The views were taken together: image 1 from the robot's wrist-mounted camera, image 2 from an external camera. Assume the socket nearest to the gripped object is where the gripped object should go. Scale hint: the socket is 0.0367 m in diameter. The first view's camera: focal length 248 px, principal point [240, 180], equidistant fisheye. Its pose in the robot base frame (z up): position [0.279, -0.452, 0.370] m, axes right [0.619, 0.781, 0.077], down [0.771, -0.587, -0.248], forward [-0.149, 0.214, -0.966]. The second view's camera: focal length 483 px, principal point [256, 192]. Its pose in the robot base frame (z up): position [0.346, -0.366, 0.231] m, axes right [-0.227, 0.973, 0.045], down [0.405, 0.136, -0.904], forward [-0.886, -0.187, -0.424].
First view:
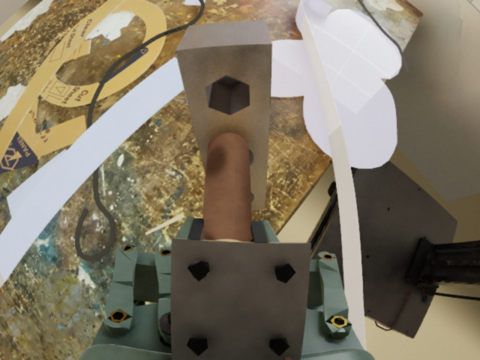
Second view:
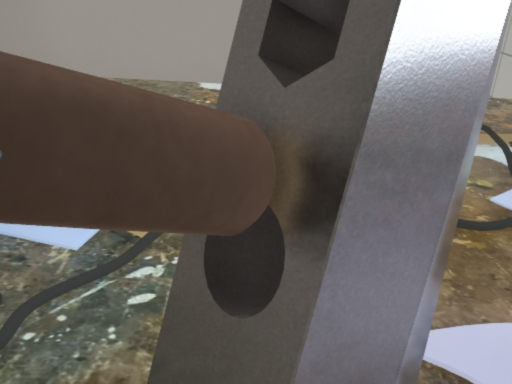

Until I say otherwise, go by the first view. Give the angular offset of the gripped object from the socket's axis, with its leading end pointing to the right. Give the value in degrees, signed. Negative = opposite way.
-1
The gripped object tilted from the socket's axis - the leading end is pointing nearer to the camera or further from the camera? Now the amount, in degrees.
Nearer, 1°
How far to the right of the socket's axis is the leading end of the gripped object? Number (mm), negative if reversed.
-5.9
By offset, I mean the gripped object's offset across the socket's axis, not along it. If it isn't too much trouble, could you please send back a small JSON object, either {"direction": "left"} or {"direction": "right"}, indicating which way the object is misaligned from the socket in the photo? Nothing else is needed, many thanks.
{"direction": "left"}
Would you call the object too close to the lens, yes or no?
Yes
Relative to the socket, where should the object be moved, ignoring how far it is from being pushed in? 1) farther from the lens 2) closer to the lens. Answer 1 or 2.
1
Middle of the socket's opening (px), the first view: [234, 158]
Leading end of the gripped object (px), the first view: [228, 145]
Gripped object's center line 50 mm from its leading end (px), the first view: [227, 195]
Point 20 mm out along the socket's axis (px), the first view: [234, 175]
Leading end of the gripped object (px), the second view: [239, 177]
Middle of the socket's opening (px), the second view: [240, 255]
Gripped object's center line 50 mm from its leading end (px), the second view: [74, 150]
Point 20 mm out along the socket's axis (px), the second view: [185, 252]
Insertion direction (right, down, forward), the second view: [0.73, 0.13, 0.67]
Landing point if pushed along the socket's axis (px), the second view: [252, 179]
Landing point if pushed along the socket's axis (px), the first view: [228, 141]
